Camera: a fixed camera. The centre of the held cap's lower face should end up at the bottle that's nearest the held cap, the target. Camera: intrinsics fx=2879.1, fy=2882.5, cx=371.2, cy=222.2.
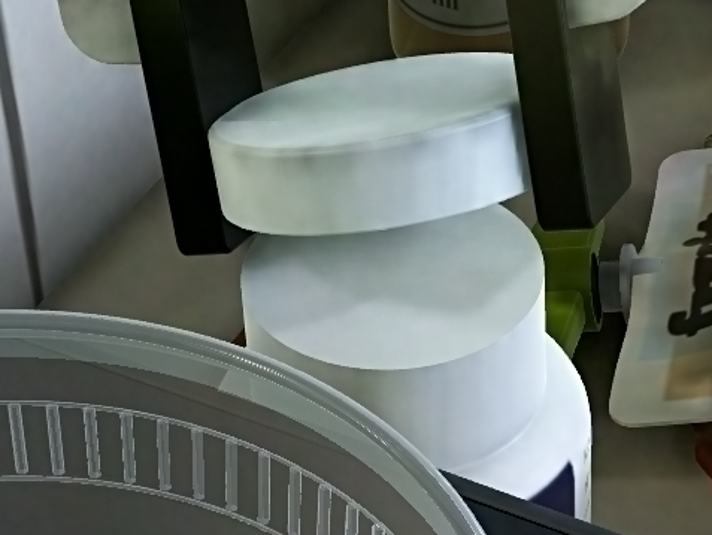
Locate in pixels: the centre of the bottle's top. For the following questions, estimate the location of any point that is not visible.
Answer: (392, 270)
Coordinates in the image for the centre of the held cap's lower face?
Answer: (395, 181)
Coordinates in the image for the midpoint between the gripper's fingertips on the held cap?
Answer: (408, 235)
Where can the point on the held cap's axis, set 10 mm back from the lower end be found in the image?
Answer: (382, 108)
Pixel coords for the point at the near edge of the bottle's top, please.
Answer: (397, 369)
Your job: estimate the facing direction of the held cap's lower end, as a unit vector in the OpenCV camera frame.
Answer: [0.17, 0.95, 0.27]
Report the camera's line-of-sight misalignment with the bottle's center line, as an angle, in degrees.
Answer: 52°
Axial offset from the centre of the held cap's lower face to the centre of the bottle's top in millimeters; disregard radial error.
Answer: 11.5 mm
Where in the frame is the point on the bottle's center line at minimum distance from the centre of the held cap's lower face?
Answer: (389, 202)
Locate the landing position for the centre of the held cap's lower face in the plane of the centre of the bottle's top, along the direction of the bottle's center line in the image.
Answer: (398, 249)
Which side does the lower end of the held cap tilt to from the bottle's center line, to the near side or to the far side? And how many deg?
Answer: Near side, 22°
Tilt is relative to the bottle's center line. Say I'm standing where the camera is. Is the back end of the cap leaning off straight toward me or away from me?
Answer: Away
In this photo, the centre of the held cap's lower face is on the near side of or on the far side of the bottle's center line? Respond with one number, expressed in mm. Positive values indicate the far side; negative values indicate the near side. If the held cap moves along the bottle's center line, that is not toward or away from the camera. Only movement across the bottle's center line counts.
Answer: +4.6
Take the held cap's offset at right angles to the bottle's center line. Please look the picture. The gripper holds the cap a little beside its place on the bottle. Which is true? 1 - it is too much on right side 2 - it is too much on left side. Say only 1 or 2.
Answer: 1
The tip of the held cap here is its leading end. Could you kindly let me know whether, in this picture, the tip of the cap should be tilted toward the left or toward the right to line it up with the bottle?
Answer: The tip should be tilted toward the left.
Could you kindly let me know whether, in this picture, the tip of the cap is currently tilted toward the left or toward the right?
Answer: The tip is tilted toward the right.
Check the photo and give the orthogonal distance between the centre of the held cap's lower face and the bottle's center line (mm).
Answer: 4.7 mm
